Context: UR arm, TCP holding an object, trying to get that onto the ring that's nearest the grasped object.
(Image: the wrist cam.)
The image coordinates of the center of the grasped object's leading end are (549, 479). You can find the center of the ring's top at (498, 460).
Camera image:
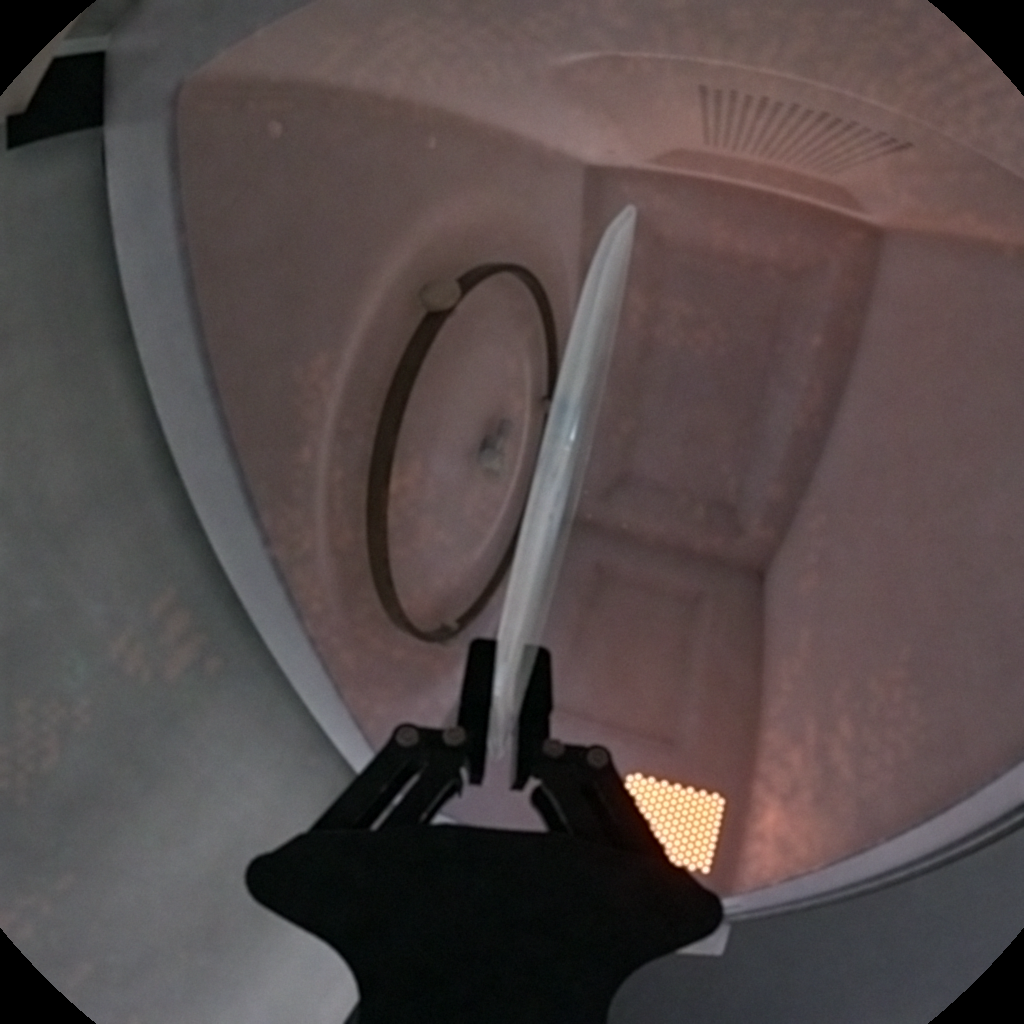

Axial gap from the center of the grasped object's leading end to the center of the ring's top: 26 mm
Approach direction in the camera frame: [-0.92, -0.26, 0.30]
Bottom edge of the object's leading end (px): (496, 687)
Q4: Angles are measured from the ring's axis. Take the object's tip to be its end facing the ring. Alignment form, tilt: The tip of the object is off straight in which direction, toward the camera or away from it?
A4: The tip is off straight by 12° toward the camera.
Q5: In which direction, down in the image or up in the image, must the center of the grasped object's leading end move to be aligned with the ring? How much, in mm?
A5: Up, 3 mm
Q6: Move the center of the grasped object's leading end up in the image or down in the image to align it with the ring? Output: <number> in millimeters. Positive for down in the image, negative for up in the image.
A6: -3
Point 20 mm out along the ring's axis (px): (538, 469)
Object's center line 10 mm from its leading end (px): (570, 484)
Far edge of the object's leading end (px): (555, 479)
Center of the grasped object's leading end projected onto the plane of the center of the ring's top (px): (497, 466)
